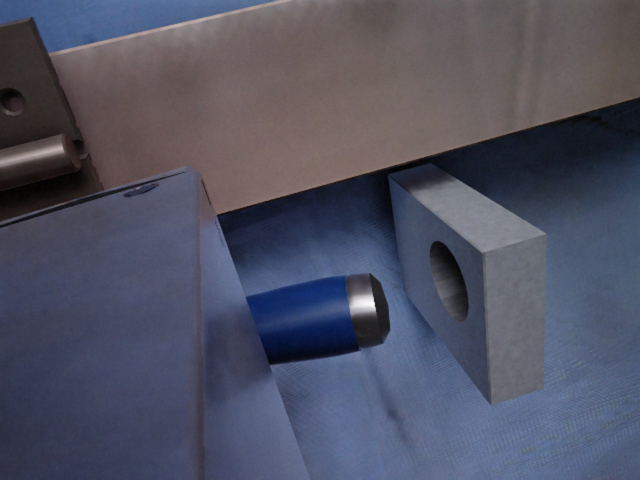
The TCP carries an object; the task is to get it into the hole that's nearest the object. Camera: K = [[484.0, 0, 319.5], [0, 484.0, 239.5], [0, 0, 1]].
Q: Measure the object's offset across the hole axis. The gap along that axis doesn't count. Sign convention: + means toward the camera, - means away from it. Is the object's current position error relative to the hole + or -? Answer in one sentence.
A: The error is +.

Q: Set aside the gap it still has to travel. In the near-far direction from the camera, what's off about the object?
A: It's too near the camera.

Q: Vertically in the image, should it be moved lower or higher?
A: Higher

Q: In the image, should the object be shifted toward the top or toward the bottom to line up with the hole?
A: Toward the top

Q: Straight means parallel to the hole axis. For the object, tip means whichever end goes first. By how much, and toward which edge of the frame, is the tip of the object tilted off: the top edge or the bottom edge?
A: 6° toward the bottom edge

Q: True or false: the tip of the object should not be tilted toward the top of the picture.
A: False

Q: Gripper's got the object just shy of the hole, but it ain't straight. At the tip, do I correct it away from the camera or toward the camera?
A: Away
